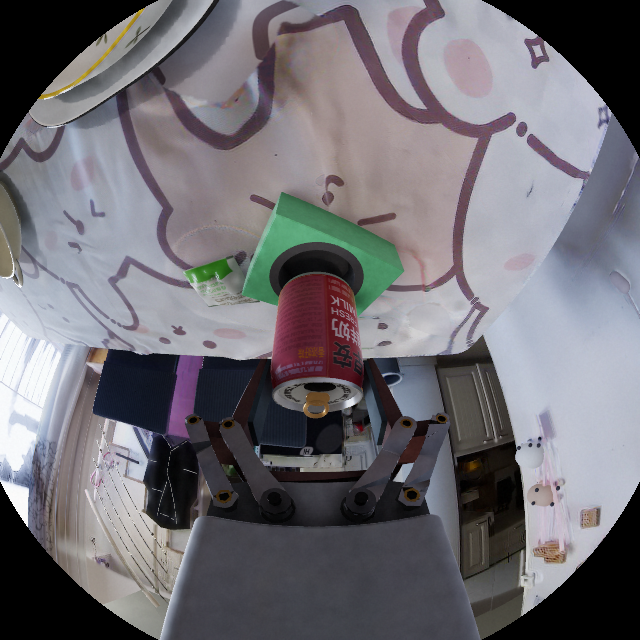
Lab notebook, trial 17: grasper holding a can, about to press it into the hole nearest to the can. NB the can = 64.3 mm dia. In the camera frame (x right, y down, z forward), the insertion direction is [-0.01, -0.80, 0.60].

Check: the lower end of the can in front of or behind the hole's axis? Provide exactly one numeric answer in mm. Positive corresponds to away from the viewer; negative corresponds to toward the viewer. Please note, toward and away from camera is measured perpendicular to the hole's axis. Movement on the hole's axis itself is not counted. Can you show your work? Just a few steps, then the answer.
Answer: Leading end at (316, 299), hole at (316, 280)
Gap along the axis ≈ 12.6 mm
Pushed straight in, it lands at (316, 288)
Its miss has a component of 8.1 px away from the viewer
Scale that way ≈ 0.81 px/mm
Offset = 8.1 / 0.81 = 10.0 mm
Final answer: 10.0
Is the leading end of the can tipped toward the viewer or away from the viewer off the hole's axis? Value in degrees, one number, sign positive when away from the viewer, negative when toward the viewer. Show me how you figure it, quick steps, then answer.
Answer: If it were straight, the can would be seen about 48° from end-on
It's seen about 47° from end-on
Its tail end leans 48 - 47 = 1° toward the viewer, so its leading end points away from the viewer
Final answer: 1
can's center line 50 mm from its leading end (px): (317, 349)
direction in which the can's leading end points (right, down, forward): [-0.01, -0.78, 0.62]
